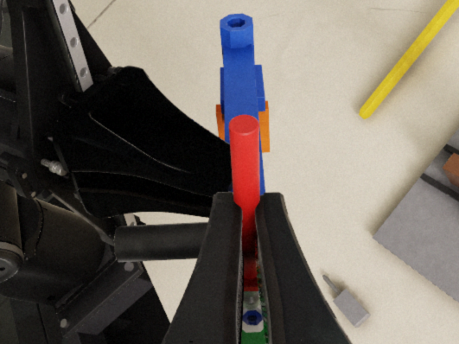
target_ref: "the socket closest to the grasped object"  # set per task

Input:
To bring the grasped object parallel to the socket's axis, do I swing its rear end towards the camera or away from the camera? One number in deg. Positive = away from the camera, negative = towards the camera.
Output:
0
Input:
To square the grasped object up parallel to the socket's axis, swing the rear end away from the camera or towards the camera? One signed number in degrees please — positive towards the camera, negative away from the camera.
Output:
0
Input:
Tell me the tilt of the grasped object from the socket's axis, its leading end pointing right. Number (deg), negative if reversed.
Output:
-1
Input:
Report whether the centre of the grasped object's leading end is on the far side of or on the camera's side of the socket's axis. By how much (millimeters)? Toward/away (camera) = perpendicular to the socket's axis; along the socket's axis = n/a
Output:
Far side, 2 mm
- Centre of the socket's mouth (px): (252, 315)
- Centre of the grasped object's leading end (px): (250, 305)
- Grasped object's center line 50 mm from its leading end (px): (246, 207)
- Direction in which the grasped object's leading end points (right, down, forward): [0.07, 0.71, 0.70]
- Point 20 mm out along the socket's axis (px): (250, 283)
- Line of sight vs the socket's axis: 26°
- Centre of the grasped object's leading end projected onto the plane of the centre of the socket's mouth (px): (250, 310)
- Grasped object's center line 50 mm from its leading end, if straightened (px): (244, 208)
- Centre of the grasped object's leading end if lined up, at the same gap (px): (251, 311)
